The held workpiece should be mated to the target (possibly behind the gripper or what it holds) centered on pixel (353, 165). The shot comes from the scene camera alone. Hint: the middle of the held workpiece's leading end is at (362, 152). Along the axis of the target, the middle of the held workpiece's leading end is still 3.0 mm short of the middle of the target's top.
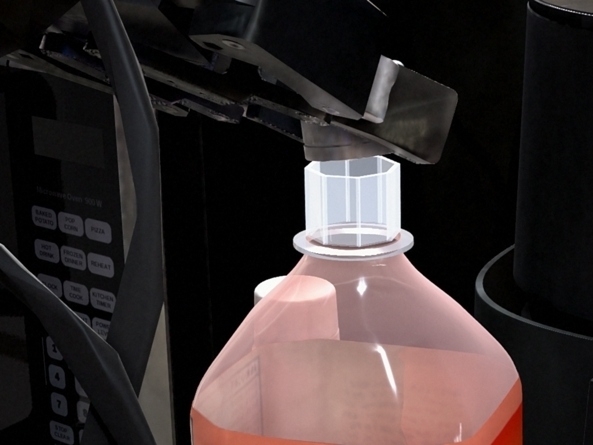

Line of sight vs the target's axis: 75.0°
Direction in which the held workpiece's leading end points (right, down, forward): [0.17, 0.97, 0.16]
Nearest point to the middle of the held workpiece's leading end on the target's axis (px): (352, 155)
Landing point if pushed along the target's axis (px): (362, 162)

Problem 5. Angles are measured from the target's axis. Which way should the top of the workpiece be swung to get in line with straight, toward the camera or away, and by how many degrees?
Toward the camera, 6.9°

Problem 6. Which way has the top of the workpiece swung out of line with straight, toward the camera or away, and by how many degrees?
Away from the camera, 6.9°

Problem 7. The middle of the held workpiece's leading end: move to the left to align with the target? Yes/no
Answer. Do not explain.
Yes

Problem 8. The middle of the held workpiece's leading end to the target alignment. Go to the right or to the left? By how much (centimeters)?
Left, 0.27 cm

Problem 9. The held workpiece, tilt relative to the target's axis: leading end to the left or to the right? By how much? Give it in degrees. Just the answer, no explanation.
Right, 7.8°

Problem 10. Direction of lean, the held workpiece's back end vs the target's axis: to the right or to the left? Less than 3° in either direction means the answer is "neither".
Left

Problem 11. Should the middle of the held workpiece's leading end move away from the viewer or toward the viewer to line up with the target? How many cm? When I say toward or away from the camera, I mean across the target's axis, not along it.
Toward, 0.30 cm

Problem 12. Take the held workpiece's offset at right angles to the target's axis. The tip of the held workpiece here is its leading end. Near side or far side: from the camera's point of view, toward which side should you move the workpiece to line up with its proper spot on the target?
Near side
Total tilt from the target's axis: 10.3°
